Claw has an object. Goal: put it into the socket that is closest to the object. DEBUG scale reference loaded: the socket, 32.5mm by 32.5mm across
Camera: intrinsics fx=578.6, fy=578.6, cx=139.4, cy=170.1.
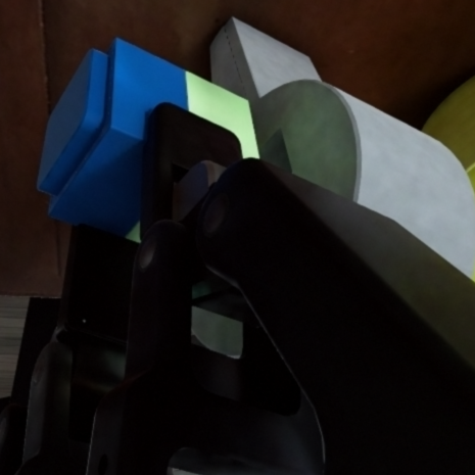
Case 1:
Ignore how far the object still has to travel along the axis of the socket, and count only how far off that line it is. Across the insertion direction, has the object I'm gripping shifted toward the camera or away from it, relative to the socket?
It has shifted away from the camera.

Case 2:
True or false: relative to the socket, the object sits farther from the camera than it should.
True

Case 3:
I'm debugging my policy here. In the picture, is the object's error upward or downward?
Upward

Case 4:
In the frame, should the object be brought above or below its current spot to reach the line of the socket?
Below
